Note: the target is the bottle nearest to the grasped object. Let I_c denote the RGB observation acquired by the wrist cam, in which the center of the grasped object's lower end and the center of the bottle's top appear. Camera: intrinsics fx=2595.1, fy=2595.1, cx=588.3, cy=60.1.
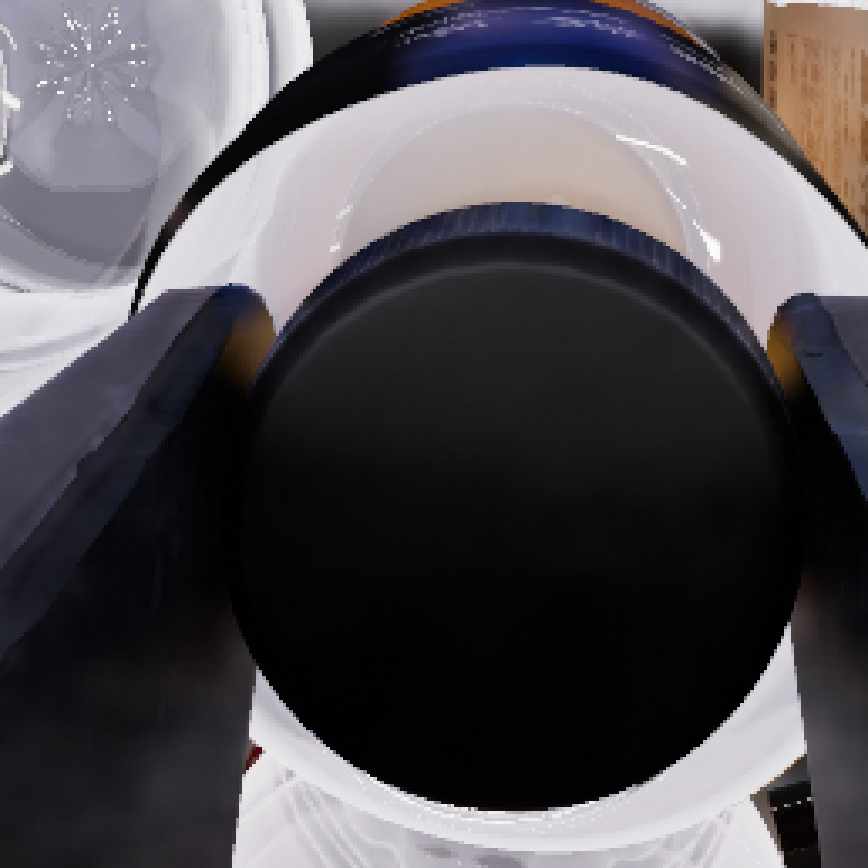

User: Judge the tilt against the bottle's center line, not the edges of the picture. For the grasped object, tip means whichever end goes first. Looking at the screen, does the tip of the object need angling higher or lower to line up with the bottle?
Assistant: Lower
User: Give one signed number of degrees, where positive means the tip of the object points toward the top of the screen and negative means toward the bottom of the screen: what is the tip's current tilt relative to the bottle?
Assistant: 3
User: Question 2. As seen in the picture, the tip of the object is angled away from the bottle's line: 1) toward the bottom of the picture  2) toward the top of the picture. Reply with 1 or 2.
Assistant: 2
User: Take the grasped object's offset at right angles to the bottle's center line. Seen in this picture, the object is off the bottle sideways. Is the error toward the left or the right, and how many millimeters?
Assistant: Toward the right, 1.0 mm
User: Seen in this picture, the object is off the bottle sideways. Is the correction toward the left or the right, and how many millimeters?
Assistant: Toward the left, 1.0 mm
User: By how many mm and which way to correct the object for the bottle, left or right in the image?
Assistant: 1.0 mm left
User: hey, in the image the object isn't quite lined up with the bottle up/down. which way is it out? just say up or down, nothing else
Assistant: up
